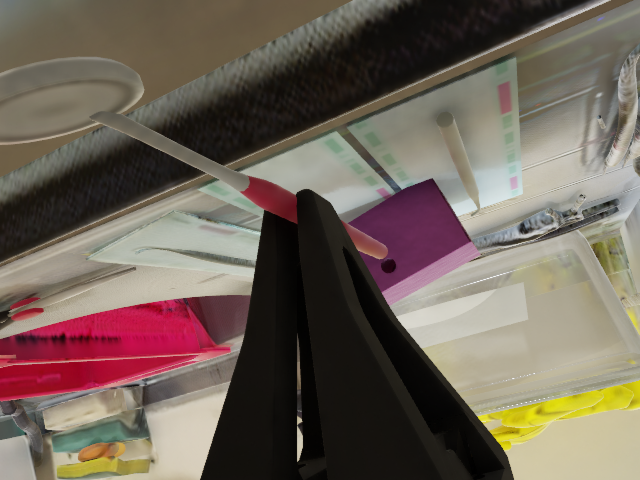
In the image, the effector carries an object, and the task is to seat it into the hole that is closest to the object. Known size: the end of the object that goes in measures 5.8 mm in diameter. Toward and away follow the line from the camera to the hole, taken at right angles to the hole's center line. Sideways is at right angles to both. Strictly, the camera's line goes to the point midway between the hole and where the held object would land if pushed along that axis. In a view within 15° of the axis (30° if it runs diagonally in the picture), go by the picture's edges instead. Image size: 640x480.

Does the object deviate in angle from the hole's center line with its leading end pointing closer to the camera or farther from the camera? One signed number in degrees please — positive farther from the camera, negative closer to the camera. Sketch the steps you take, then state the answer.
Leading end at (381, 251)
50 mm back along its center line: (330, 227)
If it were straight, that would be at (333, 227)
The difference has a component of 2.7 px farther from the camera
At about 3.38 px/mm, that's 2.7 / 3.38 = 0.8 mm
Its rear end leans asin(0.8 / 50) = 1° that way, so its leading end points closer to the camera
So: -1
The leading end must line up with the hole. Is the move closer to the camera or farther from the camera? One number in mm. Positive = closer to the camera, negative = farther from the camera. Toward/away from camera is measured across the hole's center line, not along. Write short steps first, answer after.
Leading end at (381, 251), hole at (388, 265)
Gap along the axis ≈ 31.8 mm
Pushed straight in, it lands at (401, 262)
Its miss has a component of 10.1 px closer to the camera
Scale that way ≈ 2.36 px/mm
Offset = 10.1 / 2.36 = 4.3 mm
So: -4.3
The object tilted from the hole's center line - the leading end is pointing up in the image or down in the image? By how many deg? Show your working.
Leading end at (381, 251)
50 mm back along its center line: (330, 227)
If it were straight, that would be at (333, 227)
The difference has a component of 1.5 px down in the image
At about 3.66 px/mm, that's 1.5 / 3.66 = 0.4 mm
Its rear end leans asin(0.4 / 50) = 0° that way
So: 0 degrees
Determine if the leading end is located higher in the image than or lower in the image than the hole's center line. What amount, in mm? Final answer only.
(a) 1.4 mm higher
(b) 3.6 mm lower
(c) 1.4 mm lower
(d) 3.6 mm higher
d
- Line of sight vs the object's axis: 18 degrees
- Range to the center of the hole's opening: 22.6 cm
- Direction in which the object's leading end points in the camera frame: [0.38, 0.15, 0.91]
